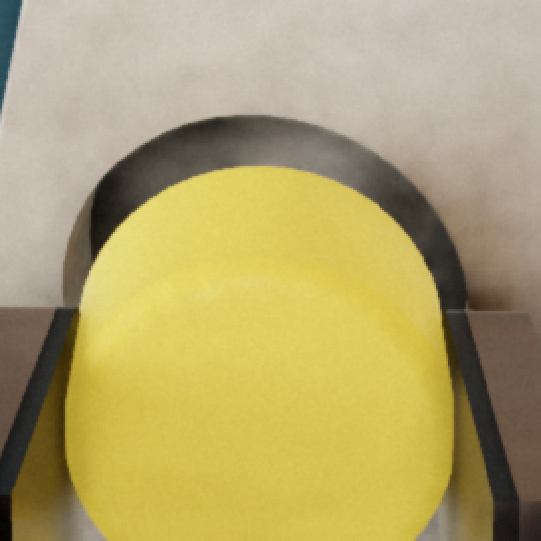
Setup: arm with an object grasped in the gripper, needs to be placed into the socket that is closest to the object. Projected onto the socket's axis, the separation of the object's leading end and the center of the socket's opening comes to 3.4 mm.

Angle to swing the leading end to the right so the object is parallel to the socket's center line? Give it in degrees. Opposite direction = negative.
8
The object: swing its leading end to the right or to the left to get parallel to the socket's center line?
right
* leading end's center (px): [260, 331]
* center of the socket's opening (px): [262, 305]
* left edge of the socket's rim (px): [67, 244]
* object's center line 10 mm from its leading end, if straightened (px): [242, 392]
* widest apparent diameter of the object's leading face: 362 px
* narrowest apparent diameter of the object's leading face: 322 px
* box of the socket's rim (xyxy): [63, 114, 468, 484]
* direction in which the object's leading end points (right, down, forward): [0.02, -0.29, 0.96]
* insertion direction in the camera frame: [0.16, -0.28, 0.95]
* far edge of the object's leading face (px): [215, 484]
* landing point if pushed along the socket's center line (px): [265, 312]
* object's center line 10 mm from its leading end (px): [259, 394]
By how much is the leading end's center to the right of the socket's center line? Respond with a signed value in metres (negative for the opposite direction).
0.000
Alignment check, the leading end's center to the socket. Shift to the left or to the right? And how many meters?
0.000 m
